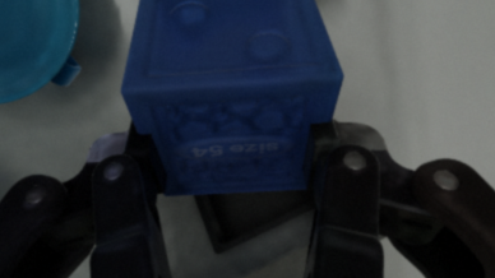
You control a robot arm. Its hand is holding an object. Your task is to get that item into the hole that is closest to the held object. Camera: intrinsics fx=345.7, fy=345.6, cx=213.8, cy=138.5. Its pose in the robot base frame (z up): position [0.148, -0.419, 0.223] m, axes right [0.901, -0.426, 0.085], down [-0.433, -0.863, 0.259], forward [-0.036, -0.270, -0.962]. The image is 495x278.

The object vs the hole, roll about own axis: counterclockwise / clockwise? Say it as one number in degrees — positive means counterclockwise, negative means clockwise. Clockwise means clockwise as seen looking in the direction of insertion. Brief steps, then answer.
Across its leading end, its midline runs from [167, 140] to [299, 131]
Matched to the hole, that would run from [169, 157] to [292, 115]
So it's rolled about 19° clockwise
=> -19
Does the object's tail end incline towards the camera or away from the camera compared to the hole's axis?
Towards
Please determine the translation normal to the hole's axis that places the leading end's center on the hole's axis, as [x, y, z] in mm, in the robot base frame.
[3.6, -2.0, 3.3]
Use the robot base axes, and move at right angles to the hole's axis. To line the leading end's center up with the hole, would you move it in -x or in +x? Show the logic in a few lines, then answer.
Move right ≈ 3.7 mm, along [1.00, -0.02, 0.04]
Move away from the camera ≈ -3.7 mm, along [0.04, 0.53, -0.85]
x: 3.7 × 1.0 + -3.7 × 0.04 = 3.6 mm
=> +x
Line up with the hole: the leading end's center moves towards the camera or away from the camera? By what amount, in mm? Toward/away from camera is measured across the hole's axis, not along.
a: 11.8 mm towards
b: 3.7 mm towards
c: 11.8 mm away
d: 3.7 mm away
b
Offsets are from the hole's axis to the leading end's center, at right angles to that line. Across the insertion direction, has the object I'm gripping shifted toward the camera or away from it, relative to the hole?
It has shifted away from the camera.
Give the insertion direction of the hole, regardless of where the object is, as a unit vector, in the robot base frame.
[0.00, -0.85, -0.53]
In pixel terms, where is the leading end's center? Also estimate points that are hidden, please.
[233, 136]
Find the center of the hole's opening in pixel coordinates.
[255, 163]
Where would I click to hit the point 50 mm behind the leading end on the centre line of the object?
[226, 28]
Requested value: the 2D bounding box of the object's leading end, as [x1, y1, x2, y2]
[163, 85, 313, 199]
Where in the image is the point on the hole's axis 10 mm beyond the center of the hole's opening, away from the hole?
[249, 150]
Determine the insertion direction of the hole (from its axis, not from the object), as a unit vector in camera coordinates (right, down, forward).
[0.32, 0.59, 0.74]
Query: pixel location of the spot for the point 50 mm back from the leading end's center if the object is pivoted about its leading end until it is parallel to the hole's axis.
[186, 35]
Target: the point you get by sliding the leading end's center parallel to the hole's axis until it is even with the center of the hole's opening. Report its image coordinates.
[244, 160]
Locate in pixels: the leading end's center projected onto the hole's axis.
[244, 138]
